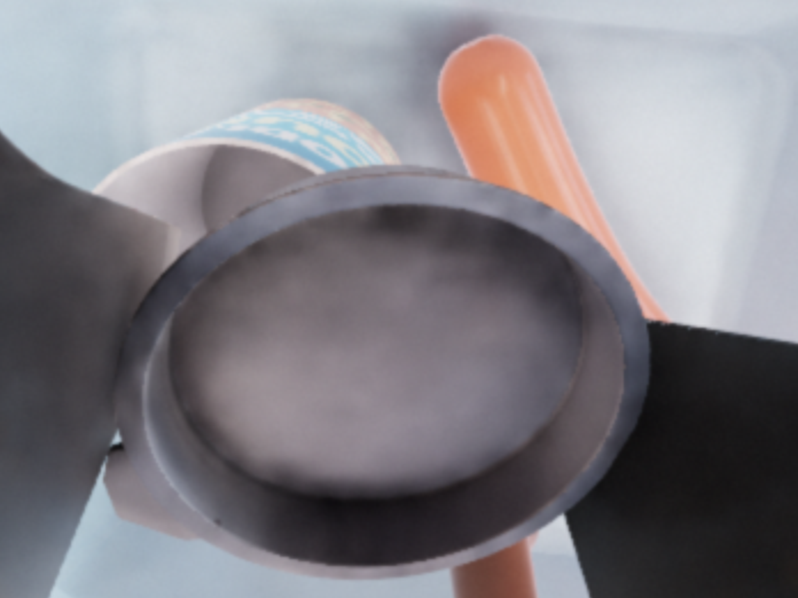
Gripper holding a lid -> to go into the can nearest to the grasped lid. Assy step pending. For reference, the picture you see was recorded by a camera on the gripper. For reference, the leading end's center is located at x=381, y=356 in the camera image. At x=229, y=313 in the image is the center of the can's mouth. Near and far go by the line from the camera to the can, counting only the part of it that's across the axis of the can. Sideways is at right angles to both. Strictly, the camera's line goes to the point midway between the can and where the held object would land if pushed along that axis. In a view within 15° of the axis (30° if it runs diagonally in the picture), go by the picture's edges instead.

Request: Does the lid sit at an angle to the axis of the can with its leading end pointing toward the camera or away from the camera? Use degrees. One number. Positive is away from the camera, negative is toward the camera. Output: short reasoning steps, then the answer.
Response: Leading end at x=381, y=356
10 mm back along its center line: x=388, y=408
If it were straight, that would be at x=377, y=393
The difference has a component of 11.2 px away from the camera
At about 7.05 px/mm, that's 11.2 / 7.05 = 1.6 mm
Its back end leans asin(1.6 / 10) = 9° that way, so its leading end points toward the camera
Answer: -9
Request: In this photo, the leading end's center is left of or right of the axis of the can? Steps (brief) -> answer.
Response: Leading end at x=381, y=356, can at x=229, y=313
Gap along the axis ≈ 20.9 mm
Pushed straight in, it lands at x=387, y=300
Its miss has a component of 141.1 px right
Scale that way ≈ 5.74 px/mm
Offset = 141.1 / 5.74 = 24.6 mm
Answer: right
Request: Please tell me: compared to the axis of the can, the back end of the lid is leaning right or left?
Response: right
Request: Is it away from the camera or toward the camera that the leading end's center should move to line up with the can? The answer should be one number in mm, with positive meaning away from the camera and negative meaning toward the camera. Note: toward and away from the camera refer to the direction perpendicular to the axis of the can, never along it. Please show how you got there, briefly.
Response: Leading end at x=381, y=356, can at x=229, y=313
Gap along the axis ≈ 20.9 mm
Pushed straight in, it lands at x=387, y=300
Its miss has a component of 69.8 px toward the camera
Scale that way ≈ 5.27 px/mm
Offset = 69.8 / 5.27 = 13.2 mm
Answer: 13.2
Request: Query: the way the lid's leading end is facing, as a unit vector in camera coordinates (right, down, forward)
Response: [-0.08, -0.49, 0.87]
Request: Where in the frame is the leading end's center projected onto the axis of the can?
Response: x=190, y=370
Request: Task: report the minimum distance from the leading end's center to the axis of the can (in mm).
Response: 27.9 mm
